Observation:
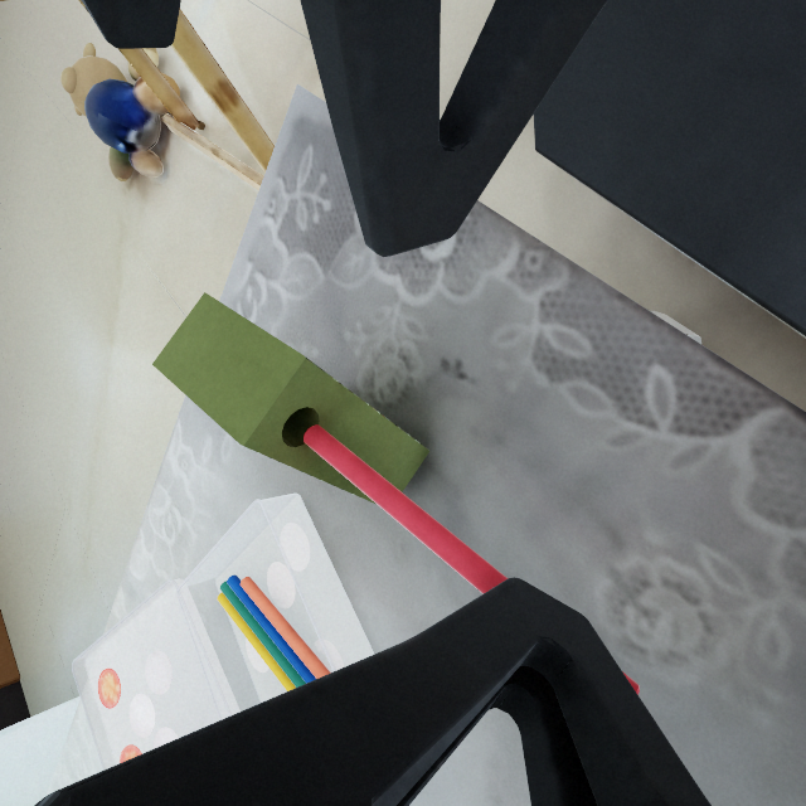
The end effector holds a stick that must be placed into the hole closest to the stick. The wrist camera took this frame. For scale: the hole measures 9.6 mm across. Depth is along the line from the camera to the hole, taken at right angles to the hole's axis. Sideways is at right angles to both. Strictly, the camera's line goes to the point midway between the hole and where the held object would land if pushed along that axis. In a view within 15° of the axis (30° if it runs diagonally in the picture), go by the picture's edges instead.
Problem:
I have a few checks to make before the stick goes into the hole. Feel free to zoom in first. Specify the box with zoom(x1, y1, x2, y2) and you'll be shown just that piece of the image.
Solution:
zoom(260, 360, 450, 550)
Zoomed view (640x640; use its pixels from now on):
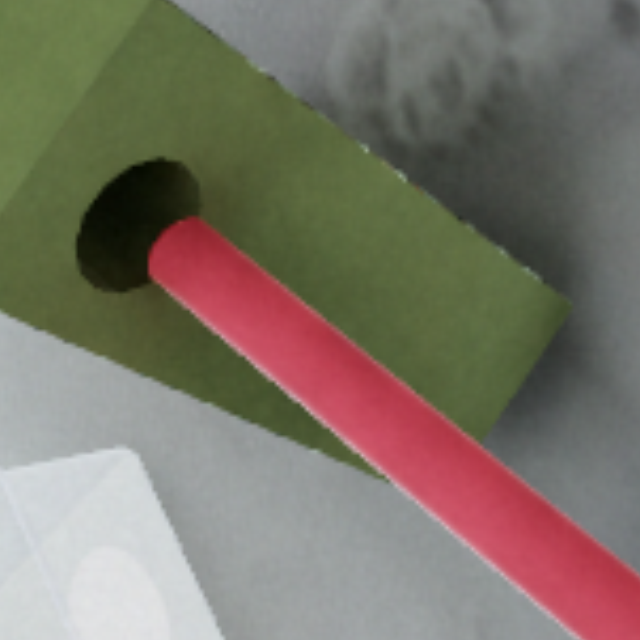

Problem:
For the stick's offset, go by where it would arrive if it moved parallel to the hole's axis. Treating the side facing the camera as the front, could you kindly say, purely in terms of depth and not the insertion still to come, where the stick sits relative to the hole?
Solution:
Behind it

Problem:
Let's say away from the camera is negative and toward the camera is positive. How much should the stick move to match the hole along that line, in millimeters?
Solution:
+2.9 mm

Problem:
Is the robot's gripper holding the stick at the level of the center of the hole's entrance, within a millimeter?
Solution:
yes

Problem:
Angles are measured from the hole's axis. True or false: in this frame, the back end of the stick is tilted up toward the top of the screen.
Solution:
False

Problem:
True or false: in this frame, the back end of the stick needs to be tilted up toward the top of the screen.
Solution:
True

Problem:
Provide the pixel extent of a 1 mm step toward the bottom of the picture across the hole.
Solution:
16.1

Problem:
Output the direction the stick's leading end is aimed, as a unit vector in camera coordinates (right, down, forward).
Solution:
[-0.74, -0.52, 0.43]

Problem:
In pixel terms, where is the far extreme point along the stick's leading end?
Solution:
[188, 257]

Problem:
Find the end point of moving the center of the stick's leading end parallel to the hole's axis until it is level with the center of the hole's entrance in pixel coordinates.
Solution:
[166, 240]

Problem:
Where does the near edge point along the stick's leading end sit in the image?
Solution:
[156, 233]

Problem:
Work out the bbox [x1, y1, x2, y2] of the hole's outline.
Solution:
[75, 158, 200, 291]

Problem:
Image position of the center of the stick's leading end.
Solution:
[172, 245]

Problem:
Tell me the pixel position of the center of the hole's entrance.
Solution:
[140, 226]

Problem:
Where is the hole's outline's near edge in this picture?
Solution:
[97, 193]

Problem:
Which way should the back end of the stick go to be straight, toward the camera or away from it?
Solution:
Toward the camera, by 9°.

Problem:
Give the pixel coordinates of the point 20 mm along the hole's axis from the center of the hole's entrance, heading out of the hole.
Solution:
[349, 388]
